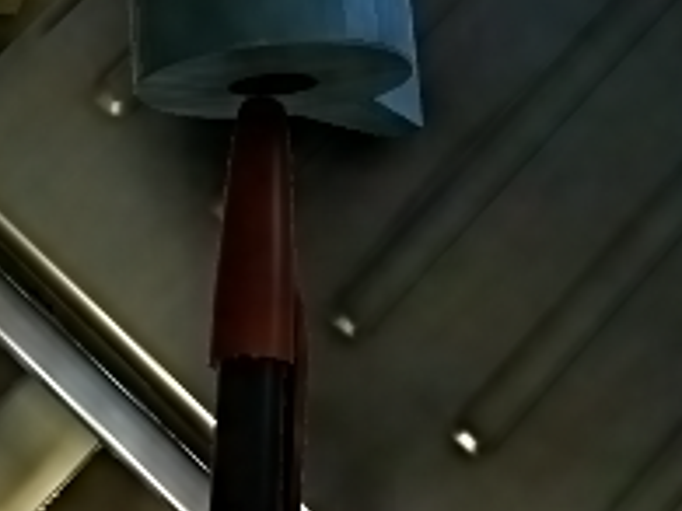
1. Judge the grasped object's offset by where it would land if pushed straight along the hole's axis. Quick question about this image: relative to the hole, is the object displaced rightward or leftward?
It's displaced leftward.

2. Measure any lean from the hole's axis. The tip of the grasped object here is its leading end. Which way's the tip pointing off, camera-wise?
Away from the camera.

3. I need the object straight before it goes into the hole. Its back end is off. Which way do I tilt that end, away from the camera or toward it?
Away from the camera.

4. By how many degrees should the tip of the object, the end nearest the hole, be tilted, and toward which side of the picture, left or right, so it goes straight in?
6° to the left
